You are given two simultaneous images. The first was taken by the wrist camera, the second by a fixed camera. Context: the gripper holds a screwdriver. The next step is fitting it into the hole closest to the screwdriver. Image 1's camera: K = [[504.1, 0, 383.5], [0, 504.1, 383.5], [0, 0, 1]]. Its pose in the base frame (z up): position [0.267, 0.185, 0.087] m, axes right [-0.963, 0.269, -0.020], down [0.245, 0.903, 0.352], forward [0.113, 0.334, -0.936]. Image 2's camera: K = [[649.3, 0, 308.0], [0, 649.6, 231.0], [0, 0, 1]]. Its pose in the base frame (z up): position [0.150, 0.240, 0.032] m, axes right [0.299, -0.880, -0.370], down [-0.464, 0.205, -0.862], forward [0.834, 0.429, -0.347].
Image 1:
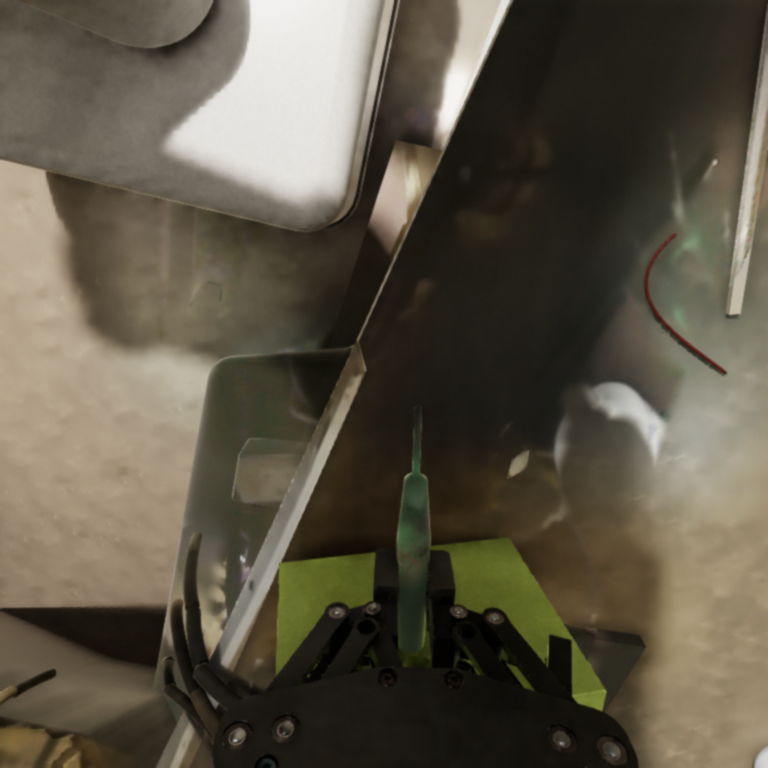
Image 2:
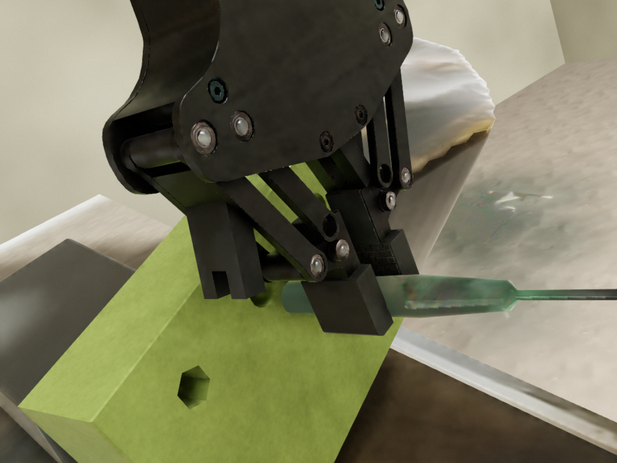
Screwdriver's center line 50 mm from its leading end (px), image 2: x=439, y=296
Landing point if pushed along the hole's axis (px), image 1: x=409, y=656
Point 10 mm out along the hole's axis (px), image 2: x=287, y=287
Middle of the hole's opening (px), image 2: x=262, y=288
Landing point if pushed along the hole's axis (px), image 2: x=274, y=297
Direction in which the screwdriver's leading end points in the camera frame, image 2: [-0.76, 0.07, 0.64]
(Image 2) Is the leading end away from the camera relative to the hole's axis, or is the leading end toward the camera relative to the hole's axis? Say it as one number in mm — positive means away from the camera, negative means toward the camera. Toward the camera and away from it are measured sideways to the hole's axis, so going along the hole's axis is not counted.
+5
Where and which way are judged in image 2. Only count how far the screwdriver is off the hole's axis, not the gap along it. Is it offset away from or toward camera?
Away
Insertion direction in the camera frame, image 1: [-0.01, 0.94, 0.35]
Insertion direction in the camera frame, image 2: [-0.76, 0.07, 0.64]
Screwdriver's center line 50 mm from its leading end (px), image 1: x=414, y=527
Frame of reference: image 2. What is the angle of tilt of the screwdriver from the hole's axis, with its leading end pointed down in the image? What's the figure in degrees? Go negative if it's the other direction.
0
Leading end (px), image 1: x=410, y=643
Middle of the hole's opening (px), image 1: x=418, y=669
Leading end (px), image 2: x=290, y=297
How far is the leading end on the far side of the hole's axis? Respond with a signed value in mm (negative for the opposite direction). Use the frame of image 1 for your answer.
+5
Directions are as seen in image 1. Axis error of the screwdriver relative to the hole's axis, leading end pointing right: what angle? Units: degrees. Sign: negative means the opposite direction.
0
